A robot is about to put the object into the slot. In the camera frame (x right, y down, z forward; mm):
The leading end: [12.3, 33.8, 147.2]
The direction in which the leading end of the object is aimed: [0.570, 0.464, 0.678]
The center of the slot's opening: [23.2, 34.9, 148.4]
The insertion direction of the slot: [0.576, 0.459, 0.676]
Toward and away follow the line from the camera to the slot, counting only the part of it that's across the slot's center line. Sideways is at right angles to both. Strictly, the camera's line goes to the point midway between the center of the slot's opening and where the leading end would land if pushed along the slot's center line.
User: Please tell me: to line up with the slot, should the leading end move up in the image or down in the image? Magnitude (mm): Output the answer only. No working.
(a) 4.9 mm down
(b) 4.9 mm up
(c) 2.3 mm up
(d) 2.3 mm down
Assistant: b

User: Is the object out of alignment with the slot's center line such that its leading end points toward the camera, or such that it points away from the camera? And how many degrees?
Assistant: 0.2° away

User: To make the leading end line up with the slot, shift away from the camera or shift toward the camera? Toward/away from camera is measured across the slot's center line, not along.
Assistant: toward

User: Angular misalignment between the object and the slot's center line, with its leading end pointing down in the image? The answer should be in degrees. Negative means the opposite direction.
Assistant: 0.4
